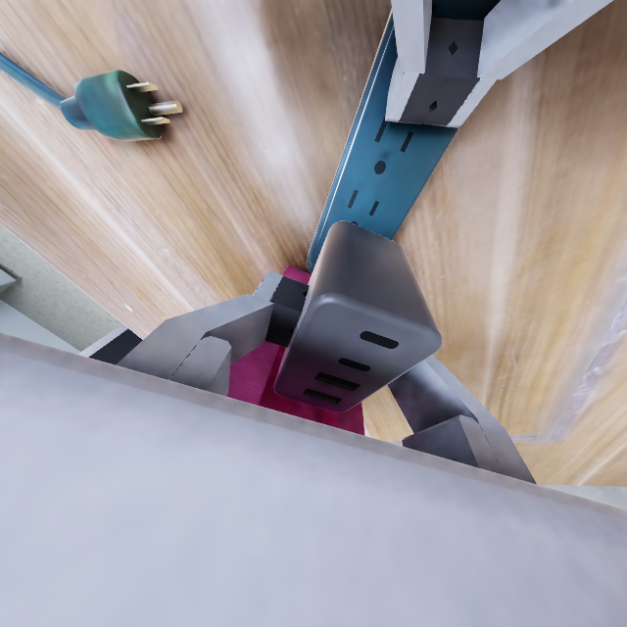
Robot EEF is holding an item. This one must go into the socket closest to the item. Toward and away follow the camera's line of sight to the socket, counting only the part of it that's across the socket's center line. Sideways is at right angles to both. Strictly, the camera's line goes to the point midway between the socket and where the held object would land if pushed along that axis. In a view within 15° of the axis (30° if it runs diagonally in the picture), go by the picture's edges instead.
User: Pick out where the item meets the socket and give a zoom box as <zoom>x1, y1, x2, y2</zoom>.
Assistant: <zoom>130, 190, 480, 540</zoom>
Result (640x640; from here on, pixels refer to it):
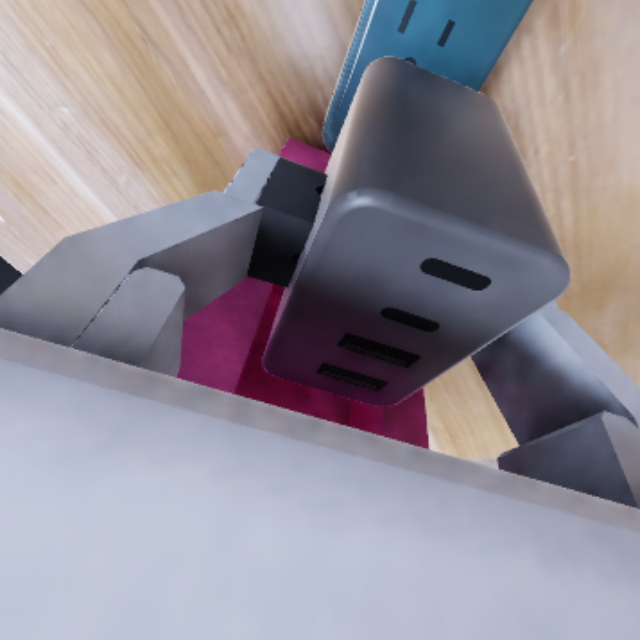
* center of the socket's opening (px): (325, 327)
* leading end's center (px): (339, 306)
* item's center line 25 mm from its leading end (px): (379, 246)
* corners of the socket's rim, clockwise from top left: (286, 248), (383, 283), (383, 443), (231, 398)
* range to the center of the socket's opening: 9.3 cm
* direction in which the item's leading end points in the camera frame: [-0.32, 0.65, 0.69]
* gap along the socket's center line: 6.9 mm
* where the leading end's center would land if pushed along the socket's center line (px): (329, 321)
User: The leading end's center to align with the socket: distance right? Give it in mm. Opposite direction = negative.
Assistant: -0.2
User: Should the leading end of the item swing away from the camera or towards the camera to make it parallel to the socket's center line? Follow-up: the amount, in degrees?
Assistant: 8 degrees towards
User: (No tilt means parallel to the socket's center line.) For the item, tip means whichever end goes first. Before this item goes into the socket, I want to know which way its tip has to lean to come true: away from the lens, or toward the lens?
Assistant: Toward the lens
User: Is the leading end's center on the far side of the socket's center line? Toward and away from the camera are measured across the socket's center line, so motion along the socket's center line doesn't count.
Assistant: yes
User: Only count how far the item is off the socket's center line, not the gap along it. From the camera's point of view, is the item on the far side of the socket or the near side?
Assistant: The far side
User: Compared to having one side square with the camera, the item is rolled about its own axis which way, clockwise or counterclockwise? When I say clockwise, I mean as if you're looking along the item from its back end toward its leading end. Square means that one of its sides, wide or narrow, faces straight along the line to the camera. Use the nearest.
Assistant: counterclockwise
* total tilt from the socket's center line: 8 degrees
